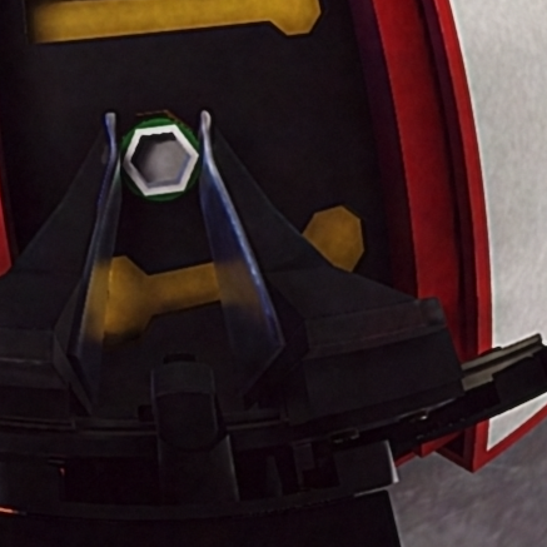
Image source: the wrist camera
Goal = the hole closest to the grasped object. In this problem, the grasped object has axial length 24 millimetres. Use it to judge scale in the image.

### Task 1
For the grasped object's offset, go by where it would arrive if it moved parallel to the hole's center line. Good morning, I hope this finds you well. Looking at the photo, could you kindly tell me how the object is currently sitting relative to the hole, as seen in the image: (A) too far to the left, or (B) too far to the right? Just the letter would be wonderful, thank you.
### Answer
A

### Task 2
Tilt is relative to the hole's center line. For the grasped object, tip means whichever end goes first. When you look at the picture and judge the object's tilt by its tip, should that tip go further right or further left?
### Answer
The tip should go further left.

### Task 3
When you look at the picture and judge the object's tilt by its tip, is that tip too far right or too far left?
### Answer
The tip is too far right.

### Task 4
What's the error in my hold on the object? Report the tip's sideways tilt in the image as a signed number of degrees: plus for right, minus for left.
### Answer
9.5°

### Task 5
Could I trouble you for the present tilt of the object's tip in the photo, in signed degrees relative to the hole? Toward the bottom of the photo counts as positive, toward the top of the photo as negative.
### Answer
-5.3°

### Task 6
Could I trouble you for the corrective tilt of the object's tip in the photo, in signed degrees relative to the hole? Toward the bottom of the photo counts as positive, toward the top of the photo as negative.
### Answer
+5.3°
